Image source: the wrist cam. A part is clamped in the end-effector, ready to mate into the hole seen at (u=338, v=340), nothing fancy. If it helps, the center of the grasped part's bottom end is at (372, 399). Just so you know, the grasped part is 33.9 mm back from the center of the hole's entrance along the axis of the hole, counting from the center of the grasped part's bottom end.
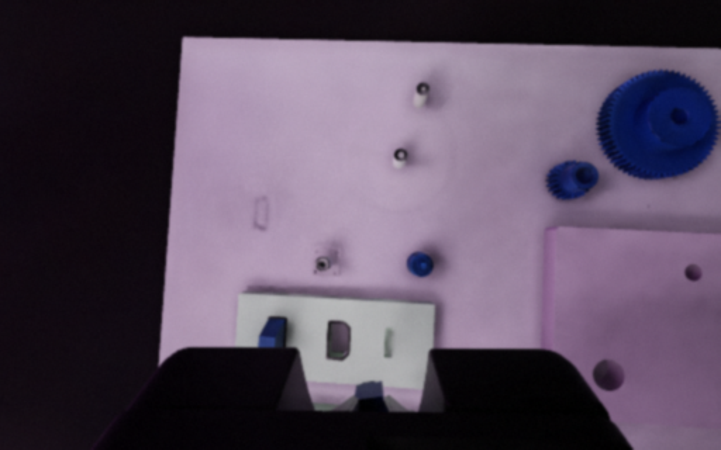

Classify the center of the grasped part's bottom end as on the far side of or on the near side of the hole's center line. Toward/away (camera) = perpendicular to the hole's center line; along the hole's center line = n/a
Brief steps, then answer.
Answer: Leading end at (372, 399), hole at (338, 340)
Gap along the axis ≈ 33.9 mm
Pushed straight in, it lands at (373, 371)
Its miss has a component of 24.0 px to the far side
Scale that way ≈ 1.74 px/mm
Offset = 24.0 / 1.74 = 13.8 mm
=> Far side

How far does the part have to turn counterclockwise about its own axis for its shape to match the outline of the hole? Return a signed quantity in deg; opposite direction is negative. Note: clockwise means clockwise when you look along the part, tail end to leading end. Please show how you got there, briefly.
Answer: Across its leading end, its midline runs from (364, 400) to (381, 398)
Matched to the hole, that would run from (364, 398) to (381, 399)
So it's rolled about 11° counterclockwise
=> -11

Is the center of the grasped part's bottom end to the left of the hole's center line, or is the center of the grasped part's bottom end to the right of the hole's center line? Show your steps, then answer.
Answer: Leading end at (372, 399), hole at (338, 340)
Gap along the axis ≈ 33.9 mm
Pushed straight in, it lands at (373, 371)
Its miss has a component of 39.6 px right
Scale that way ≈ 1.72 px/mm
Offset = 39.6 / 1.72 = 23.0 mm
=> Right
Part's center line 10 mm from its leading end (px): (372, 408)
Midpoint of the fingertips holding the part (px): (370, 403)
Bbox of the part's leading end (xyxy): [362, 380, 382, 418]
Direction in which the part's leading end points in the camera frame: [0.04, 0.11, 0.99]
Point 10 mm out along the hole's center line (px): (336, 345)
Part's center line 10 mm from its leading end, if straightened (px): (372, 409)
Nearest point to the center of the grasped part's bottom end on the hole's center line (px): (330, 361)
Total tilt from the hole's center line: 4°
